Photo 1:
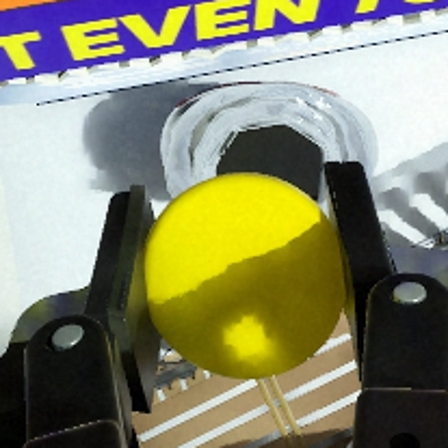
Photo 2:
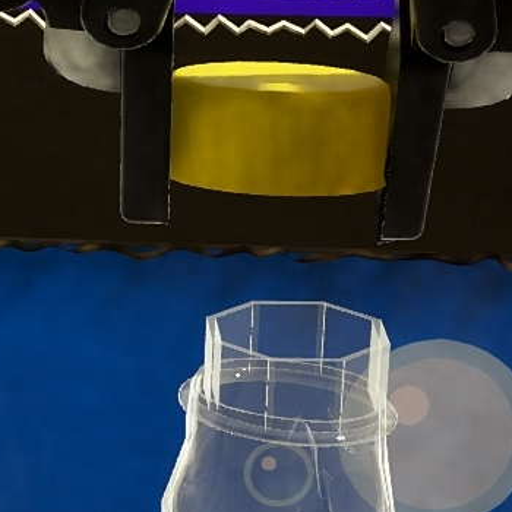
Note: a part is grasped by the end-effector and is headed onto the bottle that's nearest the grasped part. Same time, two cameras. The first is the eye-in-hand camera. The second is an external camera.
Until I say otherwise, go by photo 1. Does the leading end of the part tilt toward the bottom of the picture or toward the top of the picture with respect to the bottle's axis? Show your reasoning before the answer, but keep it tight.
Leading end at (247, 268)
10 mm back along its center line: (244, 272)
If it were straight, that would be at (245, 279)
The difference has a component of 6.3 px toward the top of the picture
At about 5.65 px/mm, that's 6.3 / 5.65 = 1.1 mm
Its back end leans asin(1.1 / 10) = 6° that way, so its leading end points toward the bottom of the picture
Final answer: Down
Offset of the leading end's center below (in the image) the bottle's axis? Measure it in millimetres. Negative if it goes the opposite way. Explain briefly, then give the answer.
Leading end at (247, 268), bottle at (271, 185)
Gap along the axis ≈ 29.0 mm
Pushed straight on, it lands at (252, 242)
Its miss has a component of 57.2 px toward the bottom of the picture
Scale that way ≈ 4.55 px/mm
Offset = 57.2 / 4.55 = 12.6 mm
Final answer: 12.6
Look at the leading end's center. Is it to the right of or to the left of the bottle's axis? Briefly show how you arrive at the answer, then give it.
Leading end at (247, 268), bottle at (271, 185)
Gap along the axis ≈ 29.0 mm
Pushed straight on, it lands at (252, 242)
Its miss has a component of 19.5 px left
Scale that way ≈ 4.61 px/mm
Offset = 19.5 / 4.61 = 4.2 mm
Final answer: Left
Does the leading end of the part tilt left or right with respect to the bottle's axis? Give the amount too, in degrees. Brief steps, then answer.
Leading end at (247, 268)
10 mm back along its center line: (244, 272)
If it were straight, that would be at (245, 279)
The difference has a component of 1.2 px left
At about 5.77 px/mm, that's 1.2 / 5.77 = 0.2 mm
Its back end leans asin(0.2 / 10) = 1° that way, so its leading end points right
Final answer: Right, 1°
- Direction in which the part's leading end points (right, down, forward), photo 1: [0.06, 0.00, 1.00]
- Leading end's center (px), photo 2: (274, 177)
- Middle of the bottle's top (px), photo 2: (297, 330)
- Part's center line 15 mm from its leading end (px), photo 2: (278, 81)
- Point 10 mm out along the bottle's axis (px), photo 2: (301, 271)
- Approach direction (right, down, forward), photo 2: [-0.04, 0.93, 0.36]
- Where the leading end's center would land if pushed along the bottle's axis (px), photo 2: (263, 354)
